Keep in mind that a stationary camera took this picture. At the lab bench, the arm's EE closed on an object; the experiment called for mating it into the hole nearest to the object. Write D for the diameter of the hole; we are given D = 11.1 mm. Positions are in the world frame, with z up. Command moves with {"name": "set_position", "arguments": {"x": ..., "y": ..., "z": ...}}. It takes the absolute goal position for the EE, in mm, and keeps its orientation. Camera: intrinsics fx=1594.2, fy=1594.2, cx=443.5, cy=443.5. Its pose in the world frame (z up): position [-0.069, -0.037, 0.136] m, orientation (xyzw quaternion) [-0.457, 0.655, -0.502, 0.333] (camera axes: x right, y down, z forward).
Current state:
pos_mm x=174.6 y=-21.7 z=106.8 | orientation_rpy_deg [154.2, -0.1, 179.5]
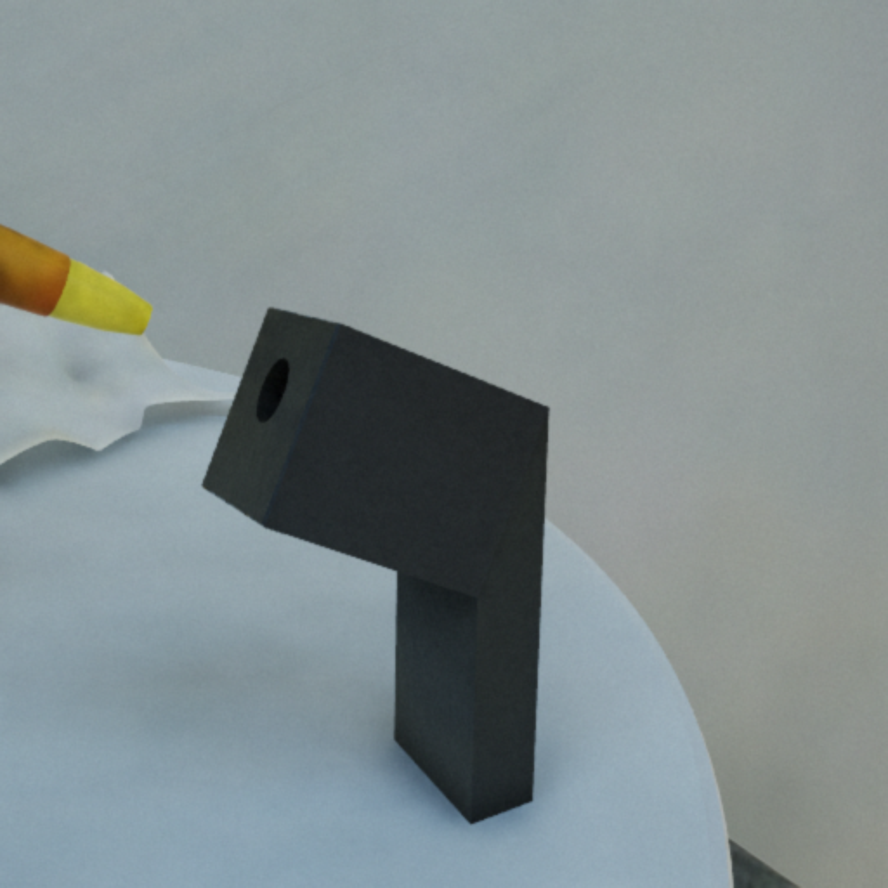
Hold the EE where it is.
{"name": "set_position", "arguments": {"x": 174.6, "y": -21.7, "z": 106.8}}
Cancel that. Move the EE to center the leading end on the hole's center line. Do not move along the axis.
{"name": "set_position", "arguments": {"x": 174.5, "y": -20.4, "z": 103.8}}
